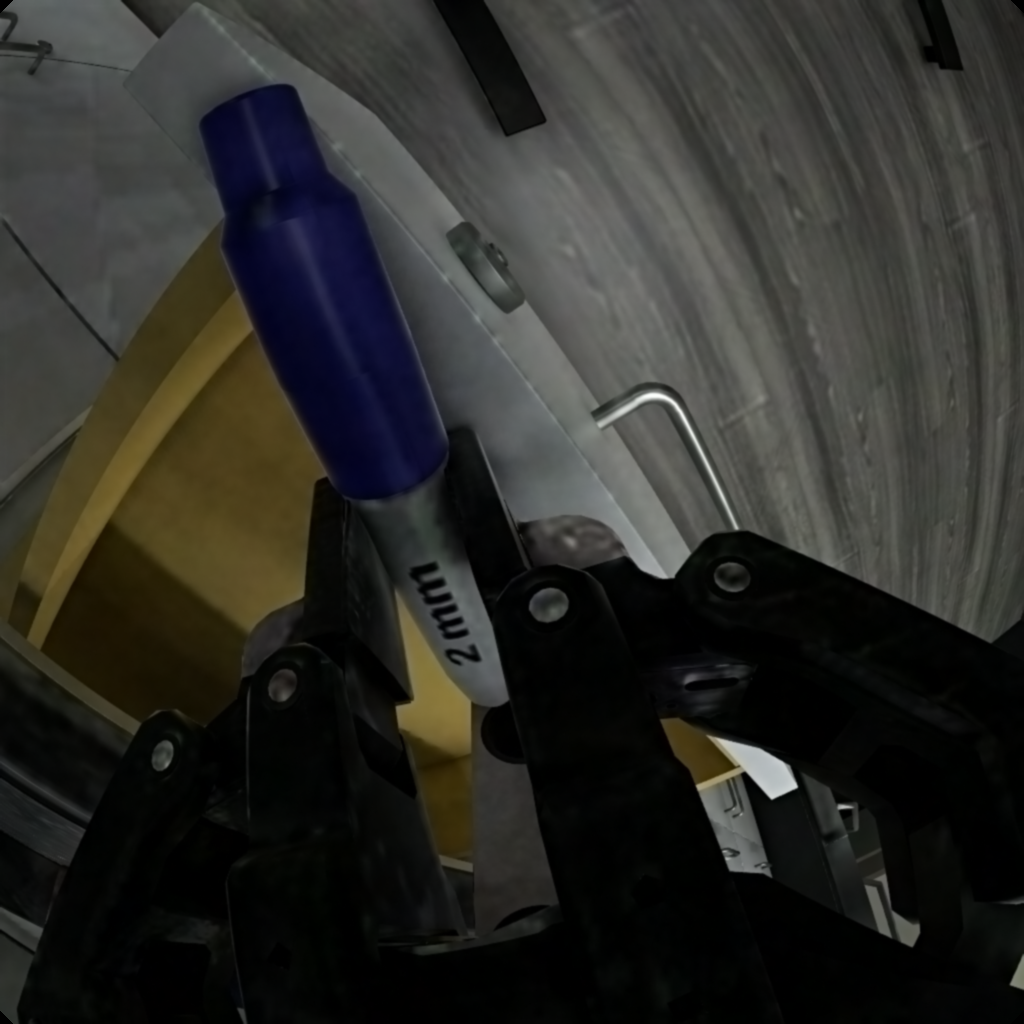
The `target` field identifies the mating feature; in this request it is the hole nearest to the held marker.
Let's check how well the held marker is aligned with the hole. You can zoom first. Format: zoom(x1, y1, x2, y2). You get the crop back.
zoom(280, 530, 620, 870)
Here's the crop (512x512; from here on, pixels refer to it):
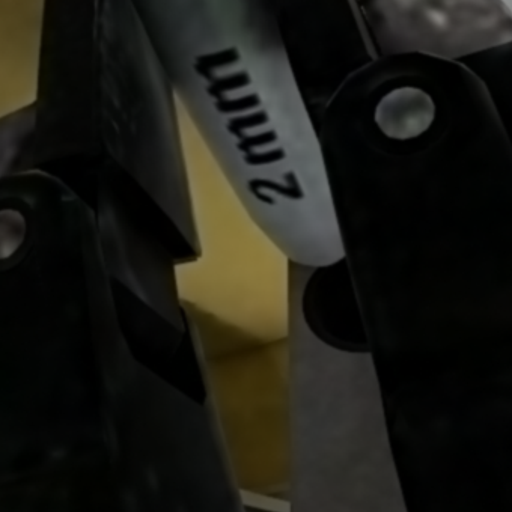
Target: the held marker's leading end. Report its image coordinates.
(323, 243)
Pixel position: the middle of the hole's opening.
(365, 296)
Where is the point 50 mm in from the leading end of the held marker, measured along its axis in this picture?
(244, 84)
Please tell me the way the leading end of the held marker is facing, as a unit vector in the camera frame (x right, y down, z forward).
[0.19, 0.72, 0.67]
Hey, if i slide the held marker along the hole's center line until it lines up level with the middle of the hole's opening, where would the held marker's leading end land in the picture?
(336, 271)
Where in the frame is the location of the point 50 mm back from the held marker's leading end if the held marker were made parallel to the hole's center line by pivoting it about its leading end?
(246, 57)
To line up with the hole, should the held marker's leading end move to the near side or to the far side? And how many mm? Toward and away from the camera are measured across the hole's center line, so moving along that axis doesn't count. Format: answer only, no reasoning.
near side, 8.3 mm
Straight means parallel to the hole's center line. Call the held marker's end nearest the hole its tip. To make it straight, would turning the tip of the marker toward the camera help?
Yes
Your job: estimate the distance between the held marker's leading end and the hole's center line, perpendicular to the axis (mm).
9.0 mm
